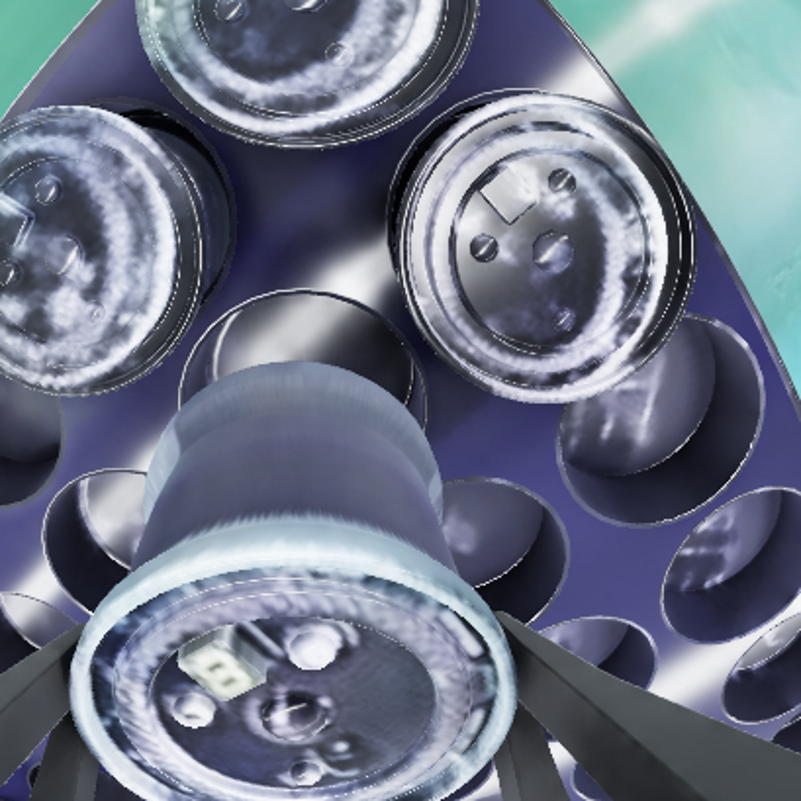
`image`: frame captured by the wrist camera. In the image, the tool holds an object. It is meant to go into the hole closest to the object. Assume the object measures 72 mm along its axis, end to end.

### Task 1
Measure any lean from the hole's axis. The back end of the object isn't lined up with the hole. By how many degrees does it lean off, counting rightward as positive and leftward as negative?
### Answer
+5.4°
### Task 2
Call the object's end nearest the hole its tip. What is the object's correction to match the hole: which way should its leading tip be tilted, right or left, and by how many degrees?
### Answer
Right, 5.4 degrees
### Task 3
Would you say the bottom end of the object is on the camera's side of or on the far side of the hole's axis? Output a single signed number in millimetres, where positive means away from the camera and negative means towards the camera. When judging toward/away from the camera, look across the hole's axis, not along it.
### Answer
4.1
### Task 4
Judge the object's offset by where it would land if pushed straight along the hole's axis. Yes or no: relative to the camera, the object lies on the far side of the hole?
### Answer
Yes
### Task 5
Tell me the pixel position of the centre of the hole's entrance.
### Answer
(302, 414)
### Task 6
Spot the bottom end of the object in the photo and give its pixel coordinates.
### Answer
(293, 494)
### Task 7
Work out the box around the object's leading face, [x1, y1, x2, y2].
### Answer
[152, 358, 434, 602]
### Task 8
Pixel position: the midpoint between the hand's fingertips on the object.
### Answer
(292, 648)
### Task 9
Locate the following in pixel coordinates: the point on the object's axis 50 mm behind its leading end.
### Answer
(293, 637)
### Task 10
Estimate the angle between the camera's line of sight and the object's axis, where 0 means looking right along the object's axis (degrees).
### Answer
31.5°
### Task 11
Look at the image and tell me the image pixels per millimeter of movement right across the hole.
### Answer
3.4
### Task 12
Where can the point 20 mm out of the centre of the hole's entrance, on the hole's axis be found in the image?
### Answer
(296, 444)
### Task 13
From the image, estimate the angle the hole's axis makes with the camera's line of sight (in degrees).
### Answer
24.1°
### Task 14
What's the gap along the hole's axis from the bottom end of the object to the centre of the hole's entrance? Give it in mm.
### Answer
39.4 mm
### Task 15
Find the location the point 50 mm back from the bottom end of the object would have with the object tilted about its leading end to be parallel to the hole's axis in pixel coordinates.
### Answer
(267, 634)
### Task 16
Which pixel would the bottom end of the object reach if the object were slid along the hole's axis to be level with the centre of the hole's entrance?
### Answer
(305, 427)
